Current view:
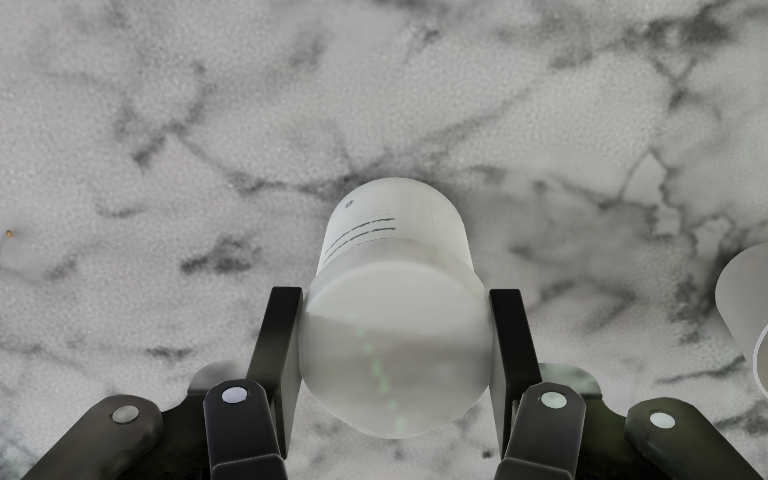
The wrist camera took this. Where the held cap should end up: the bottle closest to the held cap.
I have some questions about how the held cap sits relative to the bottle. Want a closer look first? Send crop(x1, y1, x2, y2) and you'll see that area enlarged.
crop(200, 60, 610, 470)
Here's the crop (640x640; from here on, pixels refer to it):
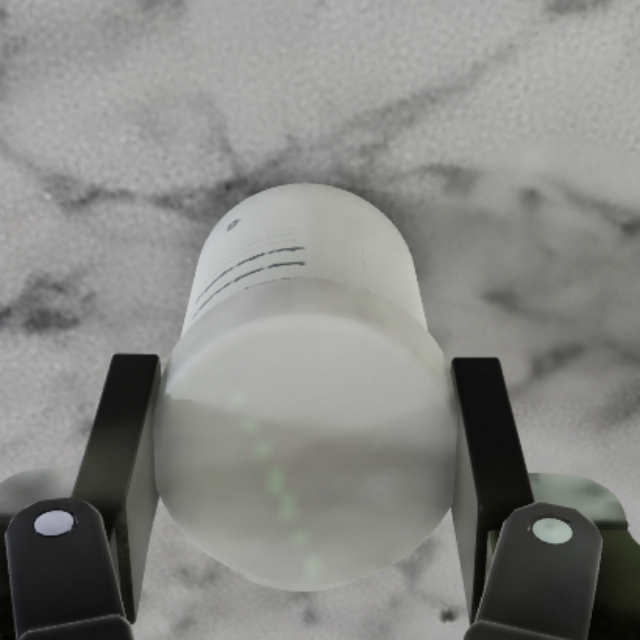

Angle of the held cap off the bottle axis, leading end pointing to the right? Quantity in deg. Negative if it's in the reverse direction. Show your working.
Leading end at [307, 412]
10 mm back along its center line: [306, 445]
If it were straight, that would be at [306, 444]
The difference has a component of 0.1 px to the left
At about 6.68 px/mm, that's 0.1 / 6.68 = 0.0 mm
Its back end leans asin(0.0 / 10) = 0° that way
Answer: 0

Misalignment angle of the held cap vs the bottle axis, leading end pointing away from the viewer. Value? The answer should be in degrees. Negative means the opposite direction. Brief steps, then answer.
If it were straight, the held cap would be seen about 28° from end-on
It's seen about 29° from end-on
Its back end leans 29 - 28 = 1° away from the viewer, so its leading end points toward the viewer
Answer: -1

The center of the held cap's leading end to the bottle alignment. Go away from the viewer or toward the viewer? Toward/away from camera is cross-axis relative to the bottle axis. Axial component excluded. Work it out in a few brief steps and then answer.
Leading end at [307, 412], bottle at [302, 491]
Gap along the axis ≈ 8.3 mm
Pushed straight on, it lands at [307, 389]
Its miss has a component of 102.3 px toward the viewer
Scale that way ≈ 5.29 px/mm
Offset = 102.3 / 5.29 = 19.3 mm
Answer: away
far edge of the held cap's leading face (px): [304, 537]
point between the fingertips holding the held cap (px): [307, 403]
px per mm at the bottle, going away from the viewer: 5.1
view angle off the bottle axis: 31 deg
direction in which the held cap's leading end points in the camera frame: [0.03, -0.39, 0.92]
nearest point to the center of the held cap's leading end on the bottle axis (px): [301, 518]
